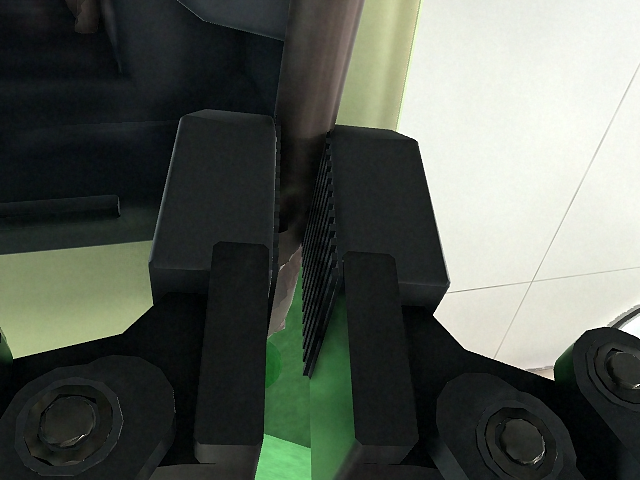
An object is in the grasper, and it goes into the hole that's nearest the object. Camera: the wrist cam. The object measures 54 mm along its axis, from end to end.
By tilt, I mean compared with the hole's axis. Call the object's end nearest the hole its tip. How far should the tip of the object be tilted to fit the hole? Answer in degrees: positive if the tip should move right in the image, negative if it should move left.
+3.7°

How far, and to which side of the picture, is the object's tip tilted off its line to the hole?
3.7° to the left

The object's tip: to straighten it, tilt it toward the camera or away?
Toward, by 5.2°.

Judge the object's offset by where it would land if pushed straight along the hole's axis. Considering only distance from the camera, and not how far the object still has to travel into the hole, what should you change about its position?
Move it farther from the camera

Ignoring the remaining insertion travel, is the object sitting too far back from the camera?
No.

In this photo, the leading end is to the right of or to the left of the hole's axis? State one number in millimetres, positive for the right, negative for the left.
+2

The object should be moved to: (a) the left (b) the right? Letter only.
a
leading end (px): [264, 332]
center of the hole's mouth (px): [248, 363]
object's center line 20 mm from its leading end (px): [280, 243]
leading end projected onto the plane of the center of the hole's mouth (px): [261, 376]
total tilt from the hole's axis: 6.4 degrees
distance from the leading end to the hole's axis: 3 mm
